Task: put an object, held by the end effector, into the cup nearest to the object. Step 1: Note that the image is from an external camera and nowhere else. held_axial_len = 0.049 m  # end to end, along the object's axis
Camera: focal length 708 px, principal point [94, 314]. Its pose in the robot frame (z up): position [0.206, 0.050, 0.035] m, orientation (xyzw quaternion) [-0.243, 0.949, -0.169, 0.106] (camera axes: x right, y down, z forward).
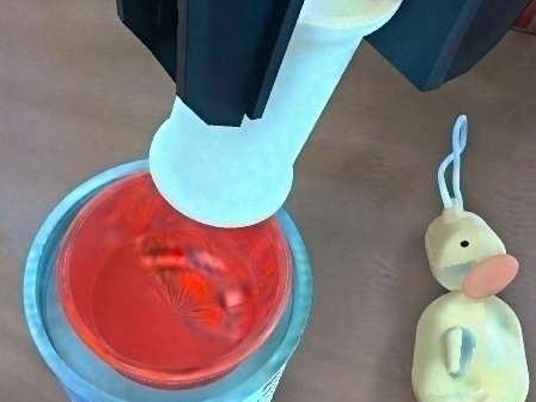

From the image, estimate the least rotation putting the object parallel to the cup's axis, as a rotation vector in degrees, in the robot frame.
[-10, 9, 0]
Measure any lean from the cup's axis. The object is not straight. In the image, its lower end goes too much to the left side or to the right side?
left
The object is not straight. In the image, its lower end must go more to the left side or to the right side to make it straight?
right
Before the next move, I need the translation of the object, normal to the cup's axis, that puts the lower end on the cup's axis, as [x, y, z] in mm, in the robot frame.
[-0.3, 21.4, 0.0]
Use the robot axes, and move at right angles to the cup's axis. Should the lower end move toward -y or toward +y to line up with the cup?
+y
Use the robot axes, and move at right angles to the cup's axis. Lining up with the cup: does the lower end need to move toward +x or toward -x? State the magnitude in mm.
0.3 mm -x
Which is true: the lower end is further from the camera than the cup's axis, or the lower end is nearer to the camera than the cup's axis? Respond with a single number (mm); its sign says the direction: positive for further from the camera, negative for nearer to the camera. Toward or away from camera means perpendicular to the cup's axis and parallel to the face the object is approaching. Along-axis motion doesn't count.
19.4
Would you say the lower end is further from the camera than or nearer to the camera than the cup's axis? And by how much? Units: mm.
19.4 mm further
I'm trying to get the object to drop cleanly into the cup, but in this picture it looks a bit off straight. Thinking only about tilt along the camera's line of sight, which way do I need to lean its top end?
Toward the camera
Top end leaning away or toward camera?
away
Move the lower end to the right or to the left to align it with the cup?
Left
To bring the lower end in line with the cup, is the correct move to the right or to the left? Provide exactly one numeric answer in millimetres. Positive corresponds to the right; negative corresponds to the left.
-9.0
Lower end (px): [219, 168]
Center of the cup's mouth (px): [171, 265]
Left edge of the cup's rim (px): [66, 263]
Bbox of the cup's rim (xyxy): [67, 174, 280, 366]
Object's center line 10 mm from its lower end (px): [232, 135]
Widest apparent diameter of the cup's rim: 213 px
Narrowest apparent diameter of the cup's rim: 191 px
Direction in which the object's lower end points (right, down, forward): [-0.10, 0.44, 0.89]
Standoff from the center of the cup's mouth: 5.2 mm
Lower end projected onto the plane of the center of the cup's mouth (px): [218, 182]
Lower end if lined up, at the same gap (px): [171, 253]
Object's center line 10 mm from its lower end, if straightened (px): [221, 139]
